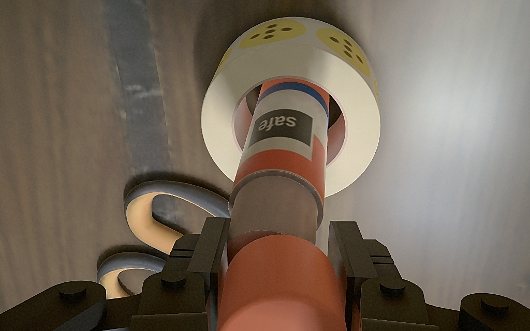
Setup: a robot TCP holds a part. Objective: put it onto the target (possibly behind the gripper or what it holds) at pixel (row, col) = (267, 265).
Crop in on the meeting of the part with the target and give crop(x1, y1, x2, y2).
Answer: crop(190, 121, 400, 331)
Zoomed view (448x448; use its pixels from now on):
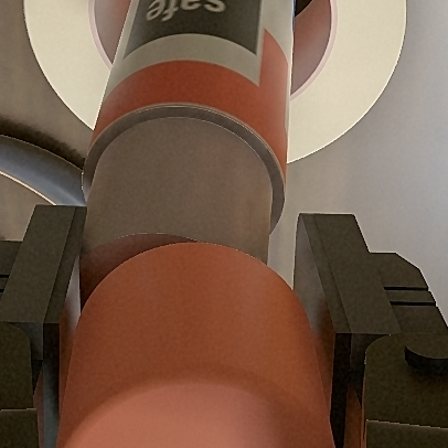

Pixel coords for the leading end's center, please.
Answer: (193, 353)

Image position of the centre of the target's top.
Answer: (161, 313)

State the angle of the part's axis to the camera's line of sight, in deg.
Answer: 27.4

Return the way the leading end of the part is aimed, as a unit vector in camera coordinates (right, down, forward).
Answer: [0.02, -0.27, 0.96]

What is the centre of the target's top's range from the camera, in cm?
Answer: 14.8 cm

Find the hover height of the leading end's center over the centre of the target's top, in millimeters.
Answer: 6

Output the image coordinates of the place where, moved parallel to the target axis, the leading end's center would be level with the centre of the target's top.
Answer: (198, 315)

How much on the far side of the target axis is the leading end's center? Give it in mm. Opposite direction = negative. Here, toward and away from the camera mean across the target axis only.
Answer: -1

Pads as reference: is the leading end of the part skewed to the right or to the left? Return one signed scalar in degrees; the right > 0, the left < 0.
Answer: -0.2

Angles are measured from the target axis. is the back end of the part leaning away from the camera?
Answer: no

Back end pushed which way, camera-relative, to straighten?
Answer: Away from the camera.

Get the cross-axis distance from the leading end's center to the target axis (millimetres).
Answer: 4
